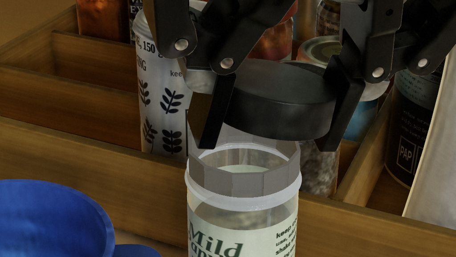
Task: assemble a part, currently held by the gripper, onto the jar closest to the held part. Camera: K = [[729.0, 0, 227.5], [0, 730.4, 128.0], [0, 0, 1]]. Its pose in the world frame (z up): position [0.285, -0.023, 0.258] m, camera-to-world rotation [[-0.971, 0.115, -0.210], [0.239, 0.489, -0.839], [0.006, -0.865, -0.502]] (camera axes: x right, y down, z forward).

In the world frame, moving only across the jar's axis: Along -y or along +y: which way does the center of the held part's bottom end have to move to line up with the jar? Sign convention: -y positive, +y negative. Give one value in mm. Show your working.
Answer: Move right ≈ -9.7 mm, along [-0.96, 0.29, 0.00]
Move to the far side ≈ -14.9 mm, along [-0.29, -0.96, 0.00]
y: -9.7 × 0.29 + -14.9 × -0.96 = 11.5 mm
=> -11.5

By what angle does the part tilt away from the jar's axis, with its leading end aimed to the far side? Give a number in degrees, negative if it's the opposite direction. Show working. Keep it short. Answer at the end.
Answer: Leading end at (268, 114)
10 mm back along its center line: (273, 91)
If it were straight, that would be at (269, 92)
The difference has a component of 1.5 px to the far side
At about 1.13 px/mm, that's 1.5 / 1.13 = 1.3 mm
Its top leans asin(1.3 / 10) = 7° that way, so its leading end points to the near side
=> -7

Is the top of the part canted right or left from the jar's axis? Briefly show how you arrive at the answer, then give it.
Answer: Leading end at (268, 114)
10 mm back along its center line: (273, 91)
If it were straight, that would be at (269, 92)
The difference has a component of 4.0 px right
At about 2.47 px/mm, that's 4.0 / 2.47 = 1.6 mm
Its top leans asin(1.6 / 10) = 9° that way, so its leading end points left
=> right

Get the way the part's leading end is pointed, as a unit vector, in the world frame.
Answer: [0.19, 0.08, -0.98]

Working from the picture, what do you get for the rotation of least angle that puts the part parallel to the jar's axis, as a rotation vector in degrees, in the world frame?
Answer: [-5, 11, 0]

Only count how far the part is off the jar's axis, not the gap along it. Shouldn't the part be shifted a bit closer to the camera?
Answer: Yes

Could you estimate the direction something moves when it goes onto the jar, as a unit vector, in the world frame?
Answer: [0.00, 0.00, -1.00]

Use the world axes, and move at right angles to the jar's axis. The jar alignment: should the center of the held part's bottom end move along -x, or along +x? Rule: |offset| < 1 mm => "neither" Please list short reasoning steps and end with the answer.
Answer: Move right ≈ -9.7 mm, along [-0.96, 0.29, 0.00]
Move to the far side ≈ -14.9 mm, along [-0.29, -0.96, 0.00]
x: -9.7 × -0.96 + -14.9 × -0.29 = 13.6 mm
=> +x

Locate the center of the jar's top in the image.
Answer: (243, 143)

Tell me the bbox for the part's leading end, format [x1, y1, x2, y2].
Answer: [207, 90, 329, 141]

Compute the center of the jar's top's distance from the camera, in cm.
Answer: 29.0 cm

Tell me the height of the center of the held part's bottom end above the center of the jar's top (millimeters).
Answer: 5.4 mm

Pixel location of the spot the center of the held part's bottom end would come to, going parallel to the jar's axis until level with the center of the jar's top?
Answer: (268, 125)

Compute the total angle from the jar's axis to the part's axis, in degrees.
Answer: 12°

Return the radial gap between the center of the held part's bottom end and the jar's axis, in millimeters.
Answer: 17.8 mm
